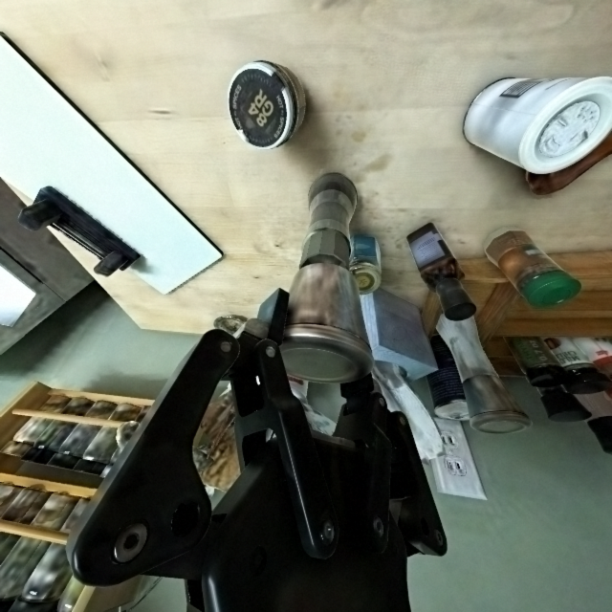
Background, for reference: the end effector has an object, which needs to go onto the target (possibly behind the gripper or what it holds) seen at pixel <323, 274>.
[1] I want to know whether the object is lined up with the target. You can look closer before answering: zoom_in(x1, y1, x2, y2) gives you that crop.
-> zoom_in(240, 180, 460, 400)
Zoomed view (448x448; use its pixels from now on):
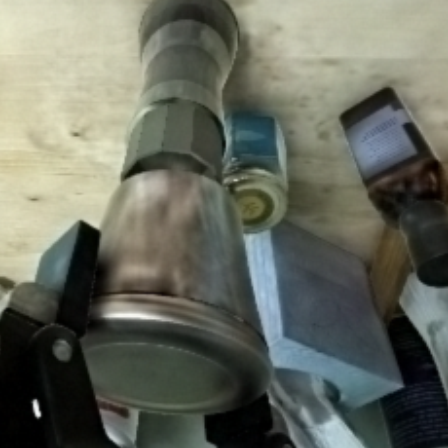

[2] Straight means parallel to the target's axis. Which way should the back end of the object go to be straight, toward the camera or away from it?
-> Toward the camera, by 7°.

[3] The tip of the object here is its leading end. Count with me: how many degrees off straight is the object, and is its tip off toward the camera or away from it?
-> 7 degrees, toward the camera.
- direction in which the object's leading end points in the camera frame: [0.14, -0.79, 0.59]
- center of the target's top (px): [170, 193]
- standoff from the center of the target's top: 24.3 mm

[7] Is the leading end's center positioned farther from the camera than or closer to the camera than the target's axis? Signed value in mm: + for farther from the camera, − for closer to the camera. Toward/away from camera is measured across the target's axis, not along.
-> -7.3
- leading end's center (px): [173, 218]
